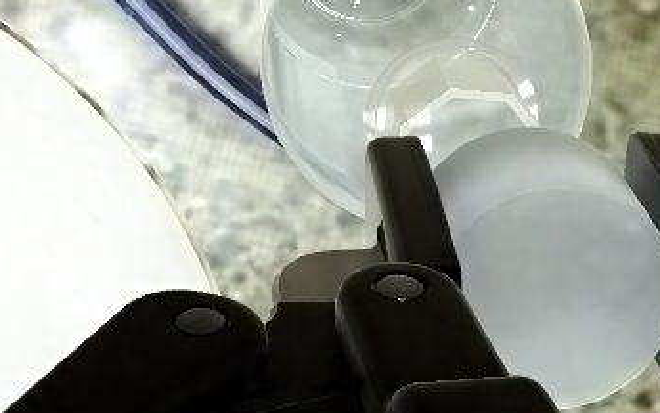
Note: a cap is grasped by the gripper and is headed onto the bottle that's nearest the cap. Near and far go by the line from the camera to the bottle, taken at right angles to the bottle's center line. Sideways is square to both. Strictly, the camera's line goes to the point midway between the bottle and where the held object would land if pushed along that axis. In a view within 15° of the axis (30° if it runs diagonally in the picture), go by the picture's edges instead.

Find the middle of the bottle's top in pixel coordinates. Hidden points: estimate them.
[471, 162]
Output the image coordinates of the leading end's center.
[521, 233]
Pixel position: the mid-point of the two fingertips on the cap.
[517, 205]
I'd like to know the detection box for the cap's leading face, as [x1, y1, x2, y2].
[407, 126, 636, 336]
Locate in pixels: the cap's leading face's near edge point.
[476, 136]
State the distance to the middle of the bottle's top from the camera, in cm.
19.7 cm
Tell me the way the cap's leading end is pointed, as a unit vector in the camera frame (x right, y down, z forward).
[-0.01, -0.26, 0.97]
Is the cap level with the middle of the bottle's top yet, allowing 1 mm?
no
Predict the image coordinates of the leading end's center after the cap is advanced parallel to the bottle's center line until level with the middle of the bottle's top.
[483, 155]
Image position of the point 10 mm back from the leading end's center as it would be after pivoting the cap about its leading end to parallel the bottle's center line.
[538, 268]
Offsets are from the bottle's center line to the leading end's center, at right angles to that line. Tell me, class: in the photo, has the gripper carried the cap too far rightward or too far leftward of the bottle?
It has carried it too far rightward.
